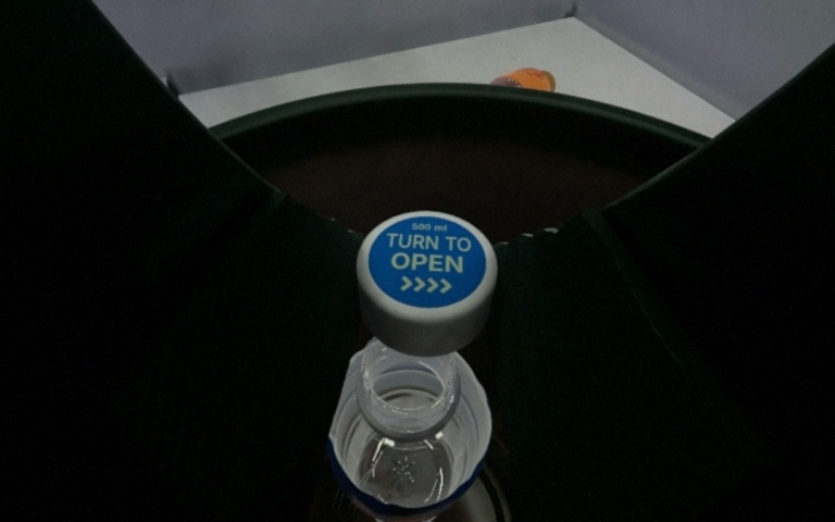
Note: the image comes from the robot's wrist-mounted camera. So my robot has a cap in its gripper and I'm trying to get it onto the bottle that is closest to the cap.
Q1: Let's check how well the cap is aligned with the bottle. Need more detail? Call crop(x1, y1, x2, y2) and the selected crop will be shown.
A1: crop(300, 220, 540, 460)
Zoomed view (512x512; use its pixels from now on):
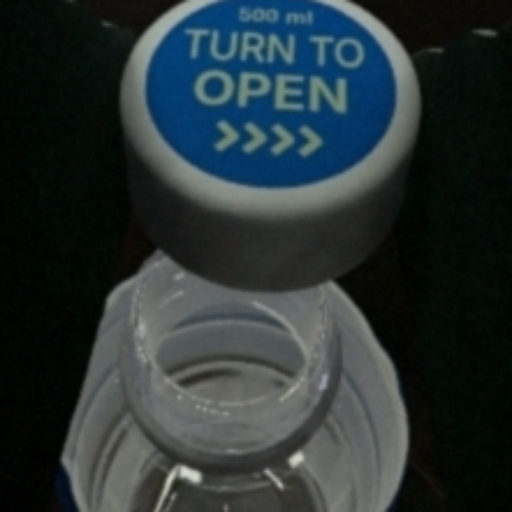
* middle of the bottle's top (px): (231, 309)
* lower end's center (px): (266, 165)
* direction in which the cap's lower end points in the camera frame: [-0.02, 0.63, 0.78]

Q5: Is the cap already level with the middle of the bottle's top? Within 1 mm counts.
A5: no
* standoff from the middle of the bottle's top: 17.5 mm
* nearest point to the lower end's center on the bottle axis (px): (233, 247)
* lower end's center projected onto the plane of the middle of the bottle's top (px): (260, 235)

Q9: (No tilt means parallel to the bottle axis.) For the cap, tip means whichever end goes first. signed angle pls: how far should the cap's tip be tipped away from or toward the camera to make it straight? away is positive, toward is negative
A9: +2.5°

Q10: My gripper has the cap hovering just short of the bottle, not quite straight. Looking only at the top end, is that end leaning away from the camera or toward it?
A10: Away from the camera.

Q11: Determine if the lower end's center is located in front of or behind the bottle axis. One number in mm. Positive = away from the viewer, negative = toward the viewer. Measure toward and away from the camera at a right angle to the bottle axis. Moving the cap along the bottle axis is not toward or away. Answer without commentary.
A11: 10.2
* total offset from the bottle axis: 10.7 mm
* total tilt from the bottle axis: 2.6 degrees
